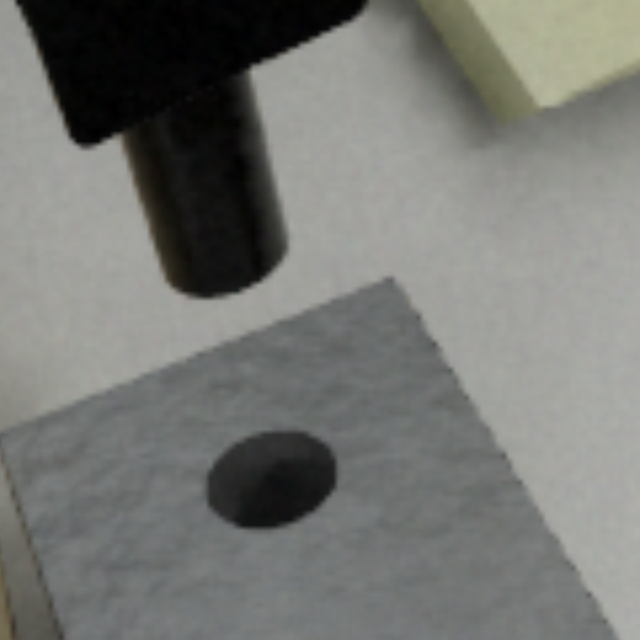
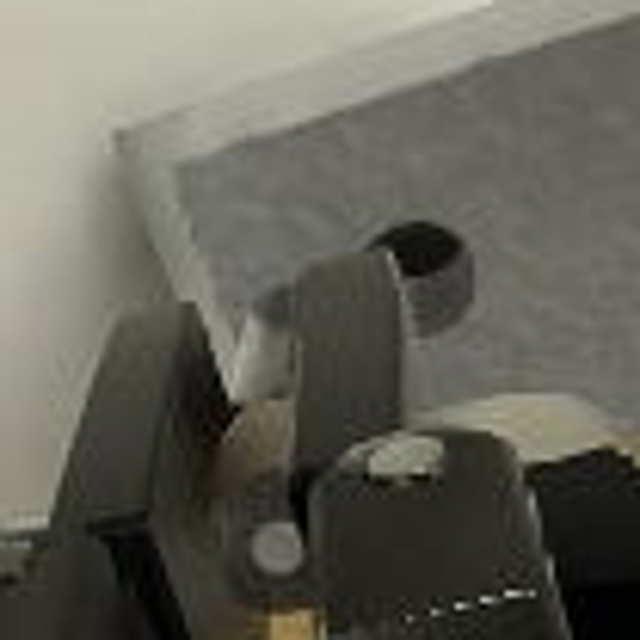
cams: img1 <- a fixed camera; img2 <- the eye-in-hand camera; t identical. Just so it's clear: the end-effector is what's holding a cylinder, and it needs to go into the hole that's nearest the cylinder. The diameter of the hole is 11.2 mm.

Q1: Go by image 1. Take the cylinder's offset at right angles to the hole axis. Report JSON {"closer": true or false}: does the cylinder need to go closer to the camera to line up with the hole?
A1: {"closer": true}
